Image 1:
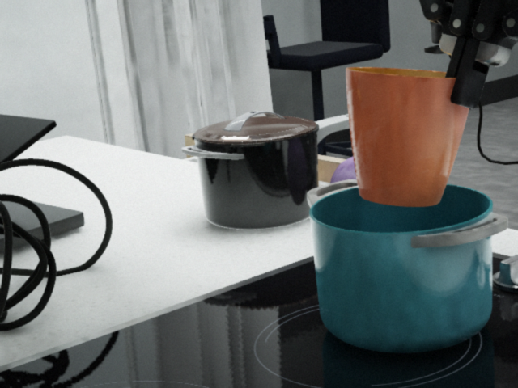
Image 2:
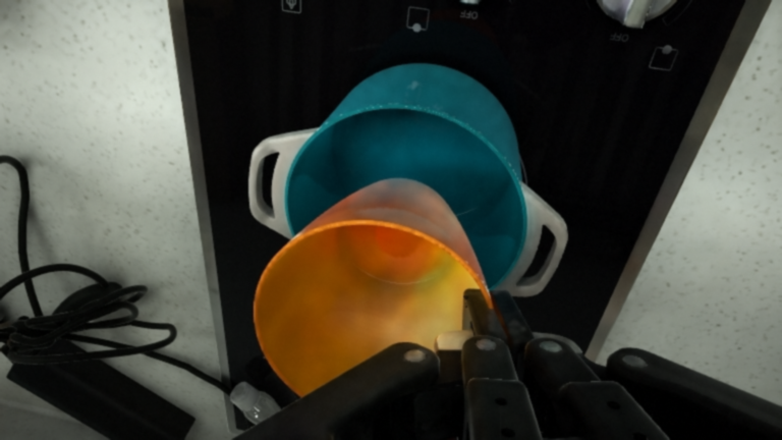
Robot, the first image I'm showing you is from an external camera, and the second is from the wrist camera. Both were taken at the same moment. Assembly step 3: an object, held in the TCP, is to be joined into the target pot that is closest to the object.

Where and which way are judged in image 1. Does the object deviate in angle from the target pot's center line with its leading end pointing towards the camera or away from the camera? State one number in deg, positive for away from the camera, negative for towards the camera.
-5

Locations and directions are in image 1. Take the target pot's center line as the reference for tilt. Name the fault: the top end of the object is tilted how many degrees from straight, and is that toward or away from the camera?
5 degrees away from the camera

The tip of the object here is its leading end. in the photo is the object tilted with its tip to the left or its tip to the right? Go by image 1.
left

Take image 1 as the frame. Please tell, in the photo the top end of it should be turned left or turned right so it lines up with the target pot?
left

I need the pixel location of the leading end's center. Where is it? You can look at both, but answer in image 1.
(399,199)

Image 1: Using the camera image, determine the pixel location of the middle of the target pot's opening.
(399,205)

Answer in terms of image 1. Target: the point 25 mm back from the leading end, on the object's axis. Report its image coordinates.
(402,159)

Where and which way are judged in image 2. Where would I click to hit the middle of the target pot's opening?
(401,222)

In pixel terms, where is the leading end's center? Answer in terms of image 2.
(400,228)

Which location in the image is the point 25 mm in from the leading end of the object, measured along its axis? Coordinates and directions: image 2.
(393,254)

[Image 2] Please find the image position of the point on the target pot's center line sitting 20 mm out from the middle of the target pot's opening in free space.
(394,247)

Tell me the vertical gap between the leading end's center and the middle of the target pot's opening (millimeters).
4 mm

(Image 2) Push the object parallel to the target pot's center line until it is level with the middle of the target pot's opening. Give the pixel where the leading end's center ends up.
(401,223)

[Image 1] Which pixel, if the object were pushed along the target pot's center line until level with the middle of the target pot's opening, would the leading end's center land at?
(399,206)
